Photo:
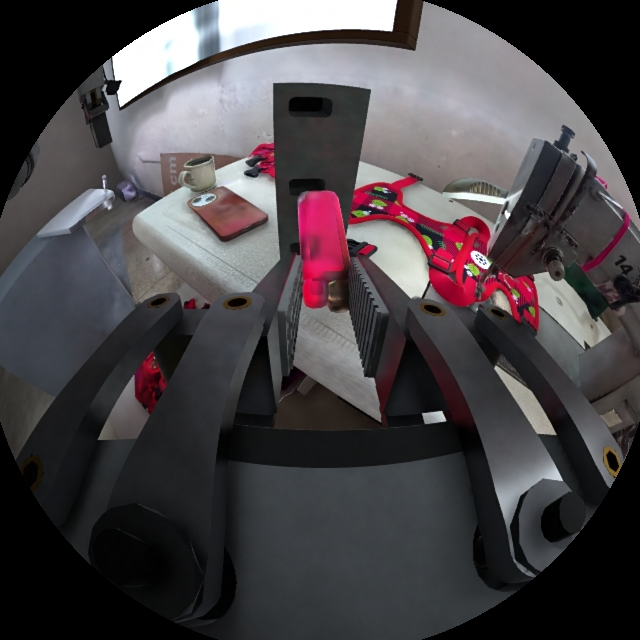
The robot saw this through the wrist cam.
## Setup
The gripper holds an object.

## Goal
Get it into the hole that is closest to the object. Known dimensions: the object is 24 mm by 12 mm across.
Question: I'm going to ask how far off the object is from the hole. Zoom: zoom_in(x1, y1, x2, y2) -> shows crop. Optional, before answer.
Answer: zoom_in(200, 100, 430, 330)
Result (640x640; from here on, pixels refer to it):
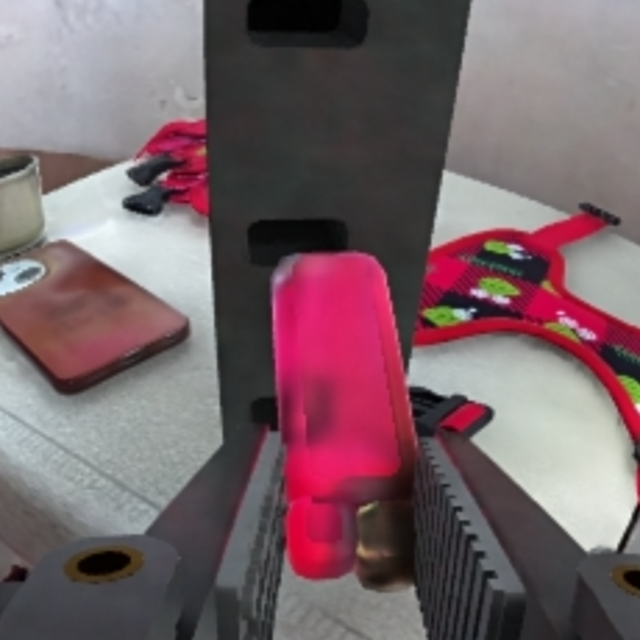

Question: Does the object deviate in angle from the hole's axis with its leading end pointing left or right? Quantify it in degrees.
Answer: right, 7°

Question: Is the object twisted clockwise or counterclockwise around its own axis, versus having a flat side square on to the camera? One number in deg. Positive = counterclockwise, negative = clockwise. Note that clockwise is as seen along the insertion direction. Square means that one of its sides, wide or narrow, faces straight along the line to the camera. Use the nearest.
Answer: -8

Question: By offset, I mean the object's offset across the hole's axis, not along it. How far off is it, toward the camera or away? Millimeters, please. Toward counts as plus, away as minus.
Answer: +2.3 mm

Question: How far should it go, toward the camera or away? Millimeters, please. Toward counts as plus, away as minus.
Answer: -2.3 mm

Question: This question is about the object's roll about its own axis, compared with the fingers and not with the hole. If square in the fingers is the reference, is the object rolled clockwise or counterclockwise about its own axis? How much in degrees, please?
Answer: clockwise, 1°

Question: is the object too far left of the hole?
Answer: no

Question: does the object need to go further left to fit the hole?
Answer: yes

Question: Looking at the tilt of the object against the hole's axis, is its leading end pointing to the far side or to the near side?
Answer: near side

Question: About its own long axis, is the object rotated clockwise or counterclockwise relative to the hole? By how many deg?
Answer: counterclockwise, 3°
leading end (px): (325, 265)
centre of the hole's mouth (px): (296, 242)
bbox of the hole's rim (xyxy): [245, 218, 348, 266]
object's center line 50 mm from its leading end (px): (349, 456)
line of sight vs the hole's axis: 26°
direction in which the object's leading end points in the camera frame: [-0.09, -0.95, 0.29]
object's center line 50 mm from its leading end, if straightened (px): (369, 405)
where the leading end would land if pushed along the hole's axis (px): (313, 229)
